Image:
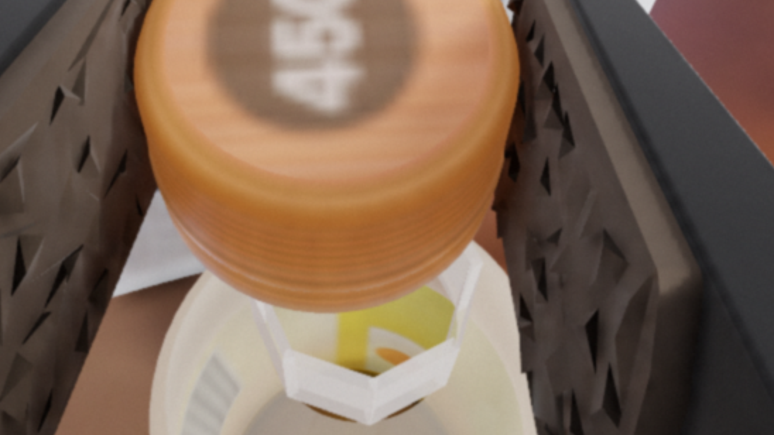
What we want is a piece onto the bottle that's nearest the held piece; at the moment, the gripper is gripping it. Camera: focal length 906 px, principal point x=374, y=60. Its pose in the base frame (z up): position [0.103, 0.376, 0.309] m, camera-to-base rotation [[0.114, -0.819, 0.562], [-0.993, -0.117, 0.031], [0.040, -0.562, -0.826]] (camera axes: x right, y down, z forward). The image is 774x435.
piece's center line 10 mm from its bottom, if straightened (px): x=329, y=97

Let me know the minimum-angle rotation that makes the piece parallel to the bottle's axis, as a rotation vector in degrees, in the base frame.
[0, -1, 0]
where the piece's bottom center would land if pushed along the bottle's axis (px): x=329, y=236

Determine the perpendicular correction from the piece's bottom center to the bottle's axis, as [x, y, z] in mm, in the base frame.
[-3.4, -4.5, 0.0]

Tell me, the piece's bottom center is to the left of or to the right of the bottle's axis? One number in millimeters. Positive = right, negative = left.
-4

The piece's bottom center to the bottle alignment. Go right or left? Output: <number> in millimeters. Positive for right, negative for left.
4

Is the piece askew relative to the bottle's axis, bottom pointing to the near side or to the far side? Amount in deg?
near side, 1 degree

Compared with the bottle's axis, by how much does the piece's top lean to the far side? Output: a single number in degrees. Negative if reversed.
1

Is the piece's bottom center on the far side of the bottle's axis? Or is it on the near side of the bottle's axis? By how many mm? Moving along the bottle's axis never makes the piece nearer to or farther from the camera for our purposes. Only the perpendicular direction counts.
far side, 4 mm

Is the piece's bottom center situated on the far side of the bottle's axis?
yes
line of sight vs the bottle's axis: 21 degrees
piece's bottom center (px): x=329, y=152
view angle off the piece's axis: 29 degrees
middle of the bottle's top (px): x=365, y=269

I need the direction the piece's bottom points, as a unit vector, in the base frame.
[-0.01, -0.01, -1.00]

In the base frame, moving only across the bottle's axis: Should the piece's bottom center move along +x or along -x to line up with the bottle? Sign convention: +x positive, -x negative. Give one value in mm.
-3
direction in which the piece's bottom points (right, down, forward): [-0.04, 0.57, 0.82]
